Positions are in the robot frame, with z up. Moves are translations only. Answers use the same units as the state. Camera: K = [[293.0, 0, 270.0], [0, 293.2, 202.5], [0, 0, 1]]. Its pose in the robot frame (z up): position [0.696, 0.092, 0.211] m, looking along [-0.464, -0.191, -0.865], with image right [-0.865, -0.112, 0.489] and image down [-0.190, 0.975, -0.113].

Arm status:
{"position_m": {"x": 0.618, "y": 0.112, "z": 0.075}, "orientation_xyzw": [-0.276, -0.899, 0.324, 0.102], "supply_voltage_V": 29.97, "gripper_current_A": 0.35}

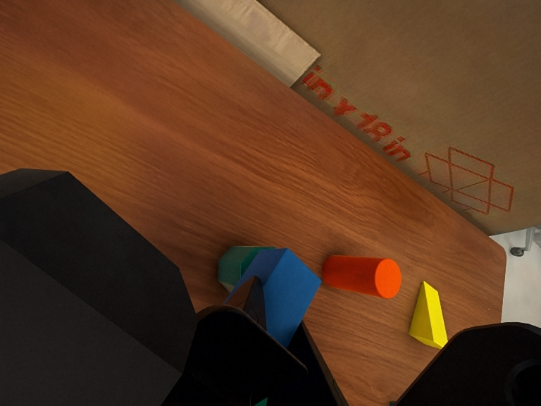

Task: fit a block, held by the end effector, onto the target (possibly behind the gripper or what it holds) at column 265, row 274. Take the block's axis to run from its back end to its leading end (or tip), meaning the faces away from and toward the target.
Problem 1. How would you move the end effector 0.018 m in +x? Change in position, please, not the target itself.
{"x": 0.018, "y": 0.000, "z": 0.000}
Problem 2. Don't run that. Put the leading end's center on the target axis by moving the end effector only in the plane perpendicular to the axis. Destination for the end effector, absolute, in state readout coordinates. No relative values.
{"x": 0.600, "y": 0.094, "z": 0.075}
